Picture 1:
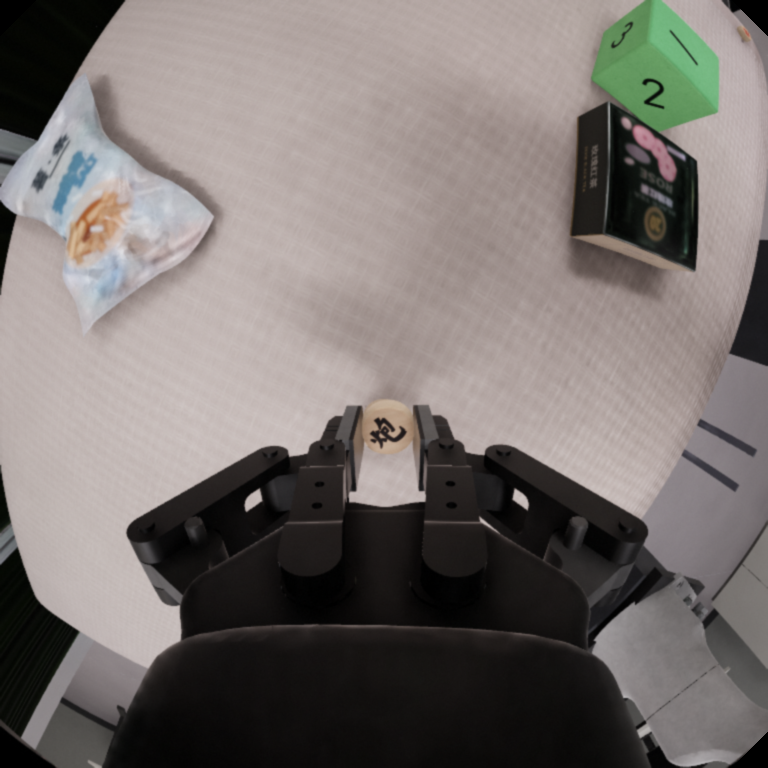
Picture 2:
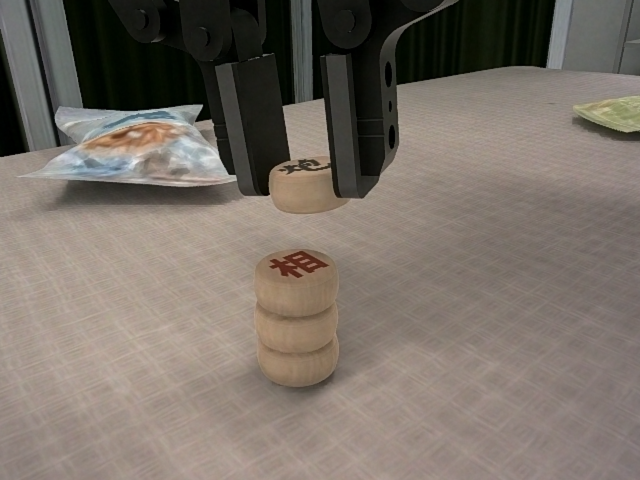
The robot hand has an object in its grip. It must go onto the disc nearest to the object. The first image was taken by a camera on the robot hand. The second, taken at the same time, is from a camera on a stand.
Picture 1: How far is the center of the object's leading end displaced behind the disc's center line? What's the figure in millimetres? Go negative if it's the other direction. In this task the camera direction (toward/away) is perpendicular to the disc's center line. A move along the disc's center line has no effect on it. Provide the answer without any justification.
-12.9
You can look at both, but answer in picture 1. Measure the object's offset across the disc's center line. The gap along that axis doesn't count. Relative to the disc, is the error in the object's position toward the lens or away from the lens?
Toward the lens
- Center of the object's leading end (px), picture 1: x=388, y=422
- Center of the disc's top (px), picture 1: x=385, y=434
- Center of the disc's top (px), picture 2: x=295, y=264
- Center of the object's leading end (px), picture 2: x=313, y=201
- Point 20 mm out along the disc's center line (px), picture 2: x=293, y=198
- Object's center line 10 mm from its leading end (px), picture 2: x=309, y=168
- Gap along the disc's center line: 14.5 mm
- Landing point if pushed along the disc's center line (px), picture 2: x=314, y=246
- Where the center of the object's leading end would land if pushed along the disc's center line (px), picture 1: x=385, y=411
